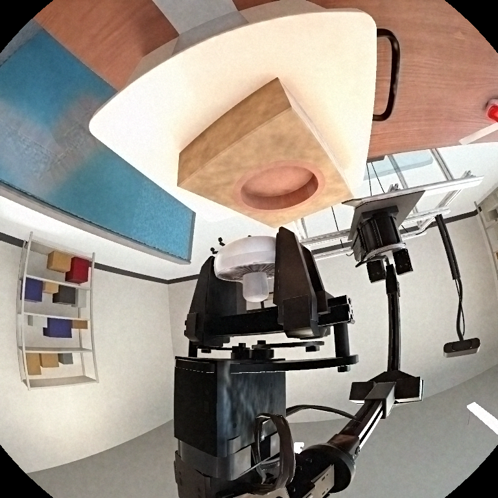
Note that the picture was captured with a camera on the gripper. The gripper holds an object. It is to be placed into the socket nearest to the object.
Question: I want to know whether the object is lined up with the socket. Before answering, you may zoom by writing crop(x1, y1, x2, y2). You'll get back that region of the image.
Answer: crop(120, 80, 350, 310)
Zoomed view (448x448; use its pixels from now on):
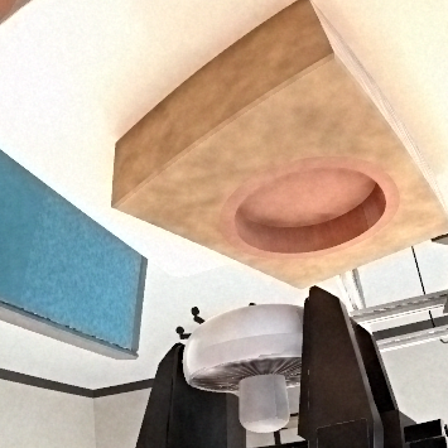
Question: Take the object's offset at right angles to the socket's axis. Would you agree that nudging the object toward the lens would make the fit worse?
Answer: No
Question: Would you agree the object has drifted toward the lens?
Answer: No
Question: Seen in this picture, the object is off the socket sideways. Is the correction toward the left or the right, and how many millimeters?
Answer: Toward the right, 21 mm
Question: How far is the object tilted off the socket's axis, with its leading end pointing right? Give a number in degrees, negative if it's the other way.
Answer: 0
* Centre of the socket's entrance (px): (311, 216)
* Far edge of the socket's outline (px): (312, 252)
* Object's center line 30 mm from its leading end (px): (270, 420)
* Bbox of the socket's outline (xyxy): [234, 167, 385, 253]
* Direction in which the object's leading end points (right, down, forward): [-0.11, -0.94, 0.33]
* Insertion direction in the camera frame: [-0.12, -0.94, 0.31]
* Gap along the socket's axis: 28 mm
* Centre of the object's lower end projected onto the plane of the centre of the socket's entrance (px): (247, 242)
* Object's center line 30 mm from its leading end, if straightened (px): (271, 420)
